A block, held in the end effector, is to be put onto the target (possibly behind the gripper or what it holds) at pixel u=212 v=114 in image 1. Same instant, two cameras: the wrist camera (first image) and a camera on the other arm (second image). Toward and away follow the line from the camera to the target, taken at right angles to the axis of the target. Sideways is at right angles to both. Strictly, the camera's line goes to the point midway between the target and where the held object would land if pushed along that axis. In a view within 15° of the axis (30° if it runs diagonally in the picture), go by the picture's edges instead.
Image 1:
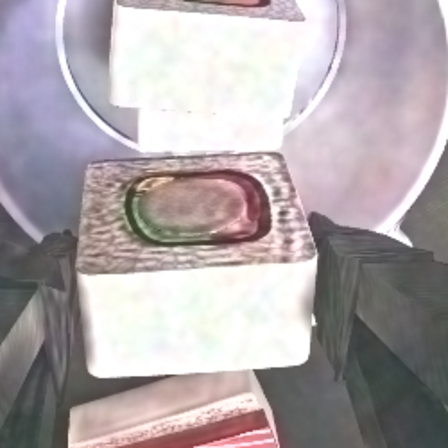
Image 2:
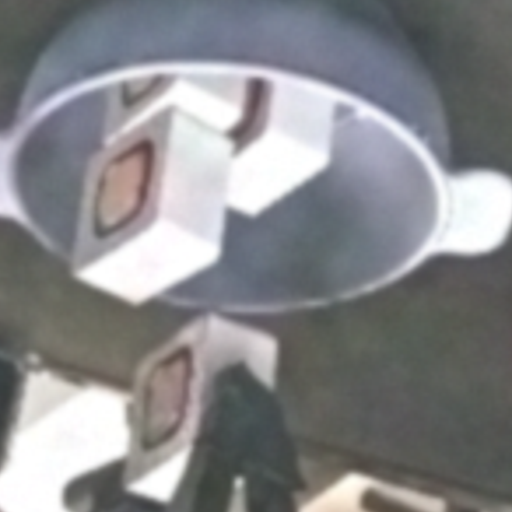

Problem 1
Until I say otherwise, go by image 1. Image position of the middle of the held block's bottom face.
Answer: (186, 202)
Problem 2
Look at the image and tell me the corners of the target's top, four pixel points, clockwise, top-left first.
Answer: (139, 75), (286, 73), (281, 150), (140, 153)
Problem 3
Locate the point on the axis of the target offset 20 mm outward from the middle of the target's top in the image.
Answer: (221, 152)
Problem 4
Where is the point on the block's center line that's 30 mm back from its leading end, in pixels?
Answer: (198, 296)
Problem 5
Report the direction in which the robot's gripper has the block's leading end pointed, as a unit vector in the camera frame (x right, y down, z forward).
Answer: [-0.06, -0.44, 0.90]
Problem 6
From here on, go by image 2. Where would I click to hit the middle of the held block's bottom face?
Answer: (206, 346)
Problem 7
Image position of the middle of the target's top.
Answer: (257, 177)
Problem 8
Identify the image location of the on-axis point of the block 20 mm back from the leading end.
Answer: (199, 417)
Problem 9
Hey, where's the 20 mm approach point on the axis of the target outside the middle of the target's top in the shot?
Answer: (250, 241)
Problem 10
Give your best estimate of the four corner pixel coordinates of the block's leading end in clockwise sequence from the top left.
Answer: (138, 358), (209, 306), (277, 333), (204, 383)
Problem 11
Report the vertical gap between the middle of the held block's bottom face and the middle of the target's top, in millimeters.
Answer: 48.6 mm
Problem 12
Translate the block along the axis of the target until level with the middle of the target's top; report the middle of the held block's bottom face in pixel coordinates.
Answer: (223, 186)
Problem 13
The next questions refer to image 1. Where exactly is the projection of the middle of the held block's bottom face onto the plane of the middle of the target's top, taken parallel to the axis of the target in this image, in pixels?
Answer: (173, 98)
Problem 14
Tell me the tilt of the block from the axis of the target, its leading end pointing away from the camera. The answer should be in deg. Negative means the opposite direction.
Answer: 1
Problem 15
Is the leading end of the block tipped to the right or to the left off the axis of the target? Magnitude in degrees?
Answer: 0°
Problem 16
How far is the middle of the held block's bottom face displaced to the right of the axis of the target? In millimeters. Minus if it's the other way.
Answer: -9.0
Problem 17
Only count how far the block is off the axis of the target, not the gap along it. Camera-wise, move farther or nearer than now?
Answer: Farther
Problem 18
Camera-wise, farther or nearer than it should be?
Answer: Nearer
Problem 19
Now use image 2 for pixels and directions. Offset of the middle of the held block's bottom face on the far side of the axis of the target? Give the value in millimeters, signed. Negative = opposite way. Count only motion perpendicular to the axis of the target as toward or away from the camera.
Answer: 6.1
